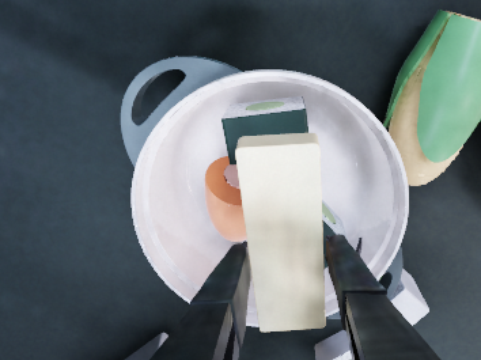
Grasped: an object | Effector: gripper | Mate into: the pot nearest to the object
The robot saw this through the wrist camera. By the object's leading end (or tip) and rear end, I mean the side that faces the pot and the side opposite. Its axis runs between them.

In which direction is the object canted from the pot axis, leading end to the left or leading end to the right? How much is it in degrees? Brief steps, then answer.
Leading end at (286, 233)
10 mm back along its center line: (286, 249)
If it were straight, that would be at (286, 246)
The difference has a component of 0.4 px to the left
At about 2.97 px/mm, that's 0.4 / 2.97 = 0.1 mm
Its rear end leans asin(0.1 / 10) = 1° that way, so its leading end points to the right
Answer: 1° right

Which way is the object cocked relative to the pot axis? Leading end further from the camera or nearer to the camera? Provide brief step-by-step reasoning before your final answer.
If it were straight, the object would be seen about 26° from end-on
It's seen about 33° from end-on
Its rear end leans 33 - 26 = 7° further from the camera, so its leading end points nearer to the camera
Answer: Nearer

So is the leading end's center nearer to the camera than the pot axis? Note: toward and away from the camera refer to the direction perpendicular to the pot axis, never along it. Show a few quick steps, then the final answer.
Leading end at (286, 233), pot at (273, 214)
Gap along the axis ≈ 28.2 mm
Pushed straight in, it lands at (285, 204)
Its miss has a component of 10.3 px nearer to the camera
Scale that way ≈ 2.19 px/mm
Offset = 10.3 / 2.19 = 4.7 mm
Answer: Yes
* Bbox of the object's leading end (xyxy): [237, 131, 324, 314]
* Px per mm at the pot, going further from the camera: 2.2
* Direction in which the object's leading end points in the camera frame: [-0.05, -0.48, 0.88]
